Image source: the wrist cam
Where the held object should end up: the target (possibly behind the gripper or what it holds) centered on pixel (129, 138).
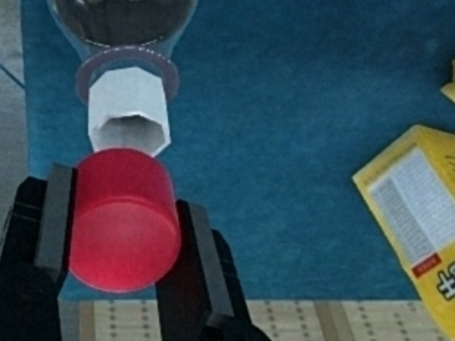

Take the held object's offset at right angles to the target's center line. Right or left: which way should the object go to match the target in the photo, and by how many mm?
Right, 4 mm
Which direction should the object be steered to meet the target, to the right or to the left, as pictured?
It should be steered to the right.
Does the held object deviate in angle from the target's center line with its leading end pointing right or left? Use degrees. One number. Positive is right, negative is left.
-1
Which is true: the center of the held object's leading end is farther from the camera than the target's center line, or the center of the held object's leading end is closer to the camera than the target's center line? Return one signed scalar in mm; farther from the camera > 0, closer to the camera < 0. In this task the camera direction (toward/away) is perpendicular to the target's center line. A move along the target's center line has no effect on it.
4
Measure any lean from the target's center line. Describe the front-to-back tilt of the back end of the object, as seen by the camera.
Leaning toward the camera
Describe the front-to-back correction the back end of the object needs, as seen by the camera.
Leaning away from the camera
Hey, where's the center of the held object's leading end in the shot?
(118,194)
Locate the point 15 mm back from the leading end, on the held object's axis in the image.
(120,232)
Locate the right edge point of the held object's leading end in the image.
(172,191)
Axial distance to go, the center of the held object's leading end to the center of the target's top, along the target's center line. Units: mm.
16 mm
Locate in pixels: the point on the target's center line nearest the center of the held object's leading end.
(132,184)
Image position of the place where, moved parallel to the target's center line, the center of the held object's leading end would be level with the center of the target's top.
(117,147)
